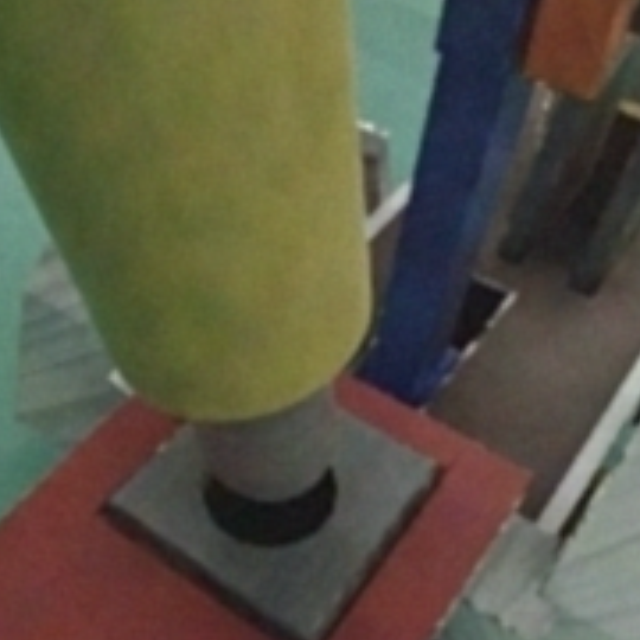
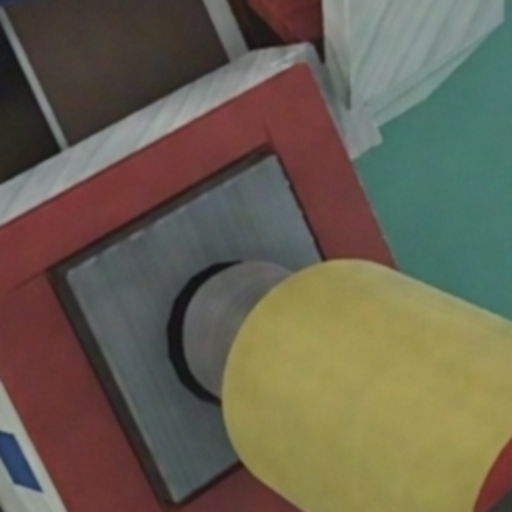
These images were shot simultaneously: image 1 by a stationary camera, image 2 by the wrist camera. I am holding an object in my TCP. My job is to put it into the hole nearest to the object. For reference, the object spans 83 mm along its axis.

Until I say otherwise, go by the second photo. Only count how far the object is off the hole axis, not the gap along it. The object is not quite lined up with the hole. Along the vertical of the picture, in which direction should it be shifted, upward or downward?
Downward
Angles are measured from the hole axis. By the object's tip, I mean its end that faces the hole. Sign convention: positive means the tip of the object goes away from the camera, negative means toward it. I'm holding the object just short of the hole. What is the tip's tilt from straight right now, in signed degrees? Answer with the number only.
3
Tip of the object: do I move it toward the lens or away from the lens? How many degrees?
Toward the lens, 3°
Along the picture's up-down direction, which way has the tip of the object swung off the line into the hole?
Upward
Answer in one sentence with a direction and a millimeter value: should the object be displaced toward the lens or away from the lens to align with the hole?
It should be displaced 2 mm away from the lens.
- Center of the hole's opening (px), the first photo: [269, 487]
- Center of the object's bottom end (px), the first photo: [275, 453]
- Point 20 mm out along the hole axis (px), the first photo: [278, 364]
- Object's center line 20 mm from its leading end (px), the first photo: [239, 324]
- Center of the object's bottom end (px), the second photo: [237, 324]
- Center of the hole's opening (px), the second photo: [232, 334]
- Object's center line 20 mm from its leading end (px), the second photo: [329, 376]
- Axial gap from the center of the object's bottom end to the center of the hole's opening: 4 mm
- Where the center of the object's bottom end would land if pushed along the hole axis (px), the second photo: [219, 322]
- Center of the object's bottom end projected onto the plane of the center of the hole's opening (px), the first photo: [273, 473]
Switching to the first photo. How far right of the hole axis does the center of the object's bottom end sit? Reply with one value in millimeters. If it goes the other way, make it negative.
0
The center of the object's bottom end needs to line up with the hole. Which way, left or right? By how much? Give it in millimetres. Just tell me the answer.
0 mm
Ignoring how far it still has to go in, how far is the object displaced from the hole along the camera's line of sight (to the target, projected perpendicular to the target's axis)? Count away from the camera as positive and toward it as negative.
+2 mm
